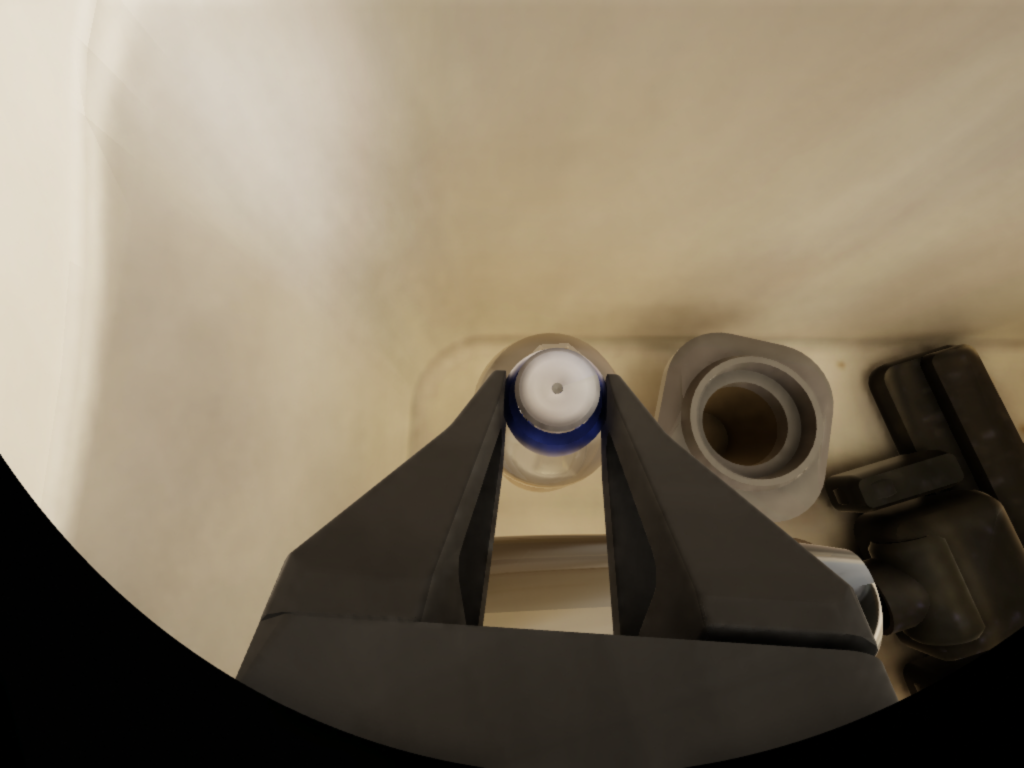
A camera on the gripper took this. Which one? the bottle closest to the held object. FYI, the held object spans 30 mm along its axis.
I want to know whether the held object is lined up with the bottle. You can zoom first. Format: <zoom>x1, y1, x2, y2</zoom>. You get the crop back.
<zoom>420, 320, 630, 530</zoom>
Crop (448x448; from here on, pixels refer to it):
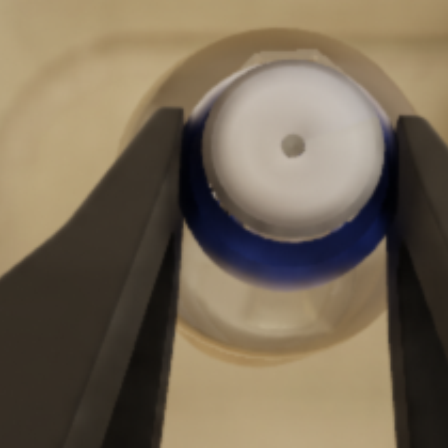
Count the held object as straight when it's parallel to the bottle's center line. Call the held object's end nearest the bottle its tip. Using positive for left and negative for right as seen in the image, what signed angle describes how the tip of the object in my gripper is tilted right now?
-1.5°
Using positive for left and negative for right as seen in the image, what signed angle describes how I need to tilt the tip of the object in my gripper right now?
1.5°
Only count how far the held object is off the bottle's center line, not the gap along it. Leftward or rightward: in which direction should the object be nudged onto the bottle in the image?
Rightward
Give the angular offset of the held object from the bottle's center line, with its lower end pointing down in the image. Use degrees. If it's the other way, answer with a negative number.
-1.7
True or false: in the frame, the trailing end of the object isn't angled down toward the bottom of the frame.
False
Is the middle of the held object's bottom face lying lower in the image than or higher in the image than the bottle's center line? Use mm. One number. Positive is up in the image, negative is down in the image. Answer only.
-9
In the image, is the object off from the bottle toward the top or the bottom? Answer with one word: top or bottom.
bottom
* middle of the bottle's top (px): [291, 122]
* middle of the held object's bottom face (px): [285, 187]
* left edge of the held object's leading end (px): [181, 187]
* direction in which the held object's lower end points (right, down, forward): [0.05, 0.18, 0.98]
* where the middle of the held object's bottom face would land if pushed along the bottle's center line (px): [283, 192]
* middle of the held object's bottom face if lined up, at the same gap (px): [293, 114]
